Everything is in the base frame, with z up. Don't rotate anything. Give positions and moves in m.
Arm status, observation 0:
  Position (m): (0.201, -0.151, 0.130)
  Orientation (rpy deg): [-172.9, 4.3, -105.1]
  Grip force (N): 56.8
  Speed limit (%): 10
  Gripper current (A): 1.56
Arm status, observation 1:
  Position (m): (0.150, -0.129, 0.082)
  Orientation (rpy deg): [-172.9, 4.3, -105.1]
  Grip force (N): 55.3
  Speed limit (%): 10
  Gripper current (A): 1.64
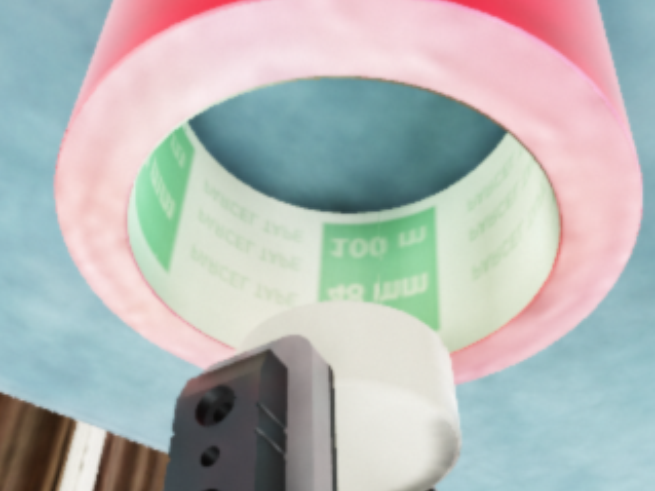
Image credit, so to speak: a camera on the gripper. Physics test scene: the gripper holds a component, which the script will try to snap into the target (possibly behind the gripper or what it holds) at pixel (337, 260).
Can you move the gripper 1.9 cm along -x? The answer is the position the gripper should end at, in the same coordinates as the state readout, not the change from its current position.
(0.131, -0.129, 0.082)

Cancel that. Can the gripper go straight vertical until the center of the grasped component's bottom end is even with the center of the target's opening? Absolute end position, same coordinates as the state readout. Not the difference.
(0.150, -0.129, 0.068)
